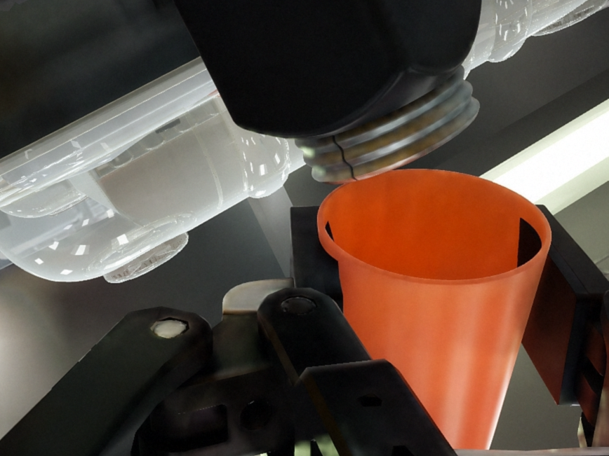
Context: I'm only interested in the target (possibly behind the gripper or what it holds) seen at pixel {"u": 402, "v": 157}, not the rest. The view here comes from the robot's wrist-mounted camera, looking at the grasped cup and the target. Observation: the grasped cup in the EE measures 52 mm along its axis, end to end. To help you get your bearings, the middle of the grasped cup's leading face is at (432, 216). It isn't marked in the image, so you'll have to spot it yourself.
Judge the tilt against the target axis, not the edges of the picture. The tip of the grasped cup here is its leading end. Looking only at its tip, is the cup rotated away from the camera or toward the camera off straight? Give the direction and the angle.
Toward the camera, 14°
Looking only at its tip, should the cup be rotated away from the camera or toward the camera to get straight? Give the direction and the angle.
Away from the camera, 14°
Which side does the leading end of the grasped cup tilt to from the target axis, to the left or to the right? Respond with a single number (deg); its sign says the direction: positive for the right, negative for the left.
25
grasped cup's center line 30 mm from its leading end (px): (420, 352)
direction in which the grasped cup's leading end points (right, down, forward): [-0.03, -0.88, -0.48]
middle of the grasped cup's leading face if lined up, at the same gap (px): (429, 218)
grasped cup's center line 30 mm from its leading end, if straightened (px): (495, 359)
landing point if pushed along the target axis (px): (405, 156)
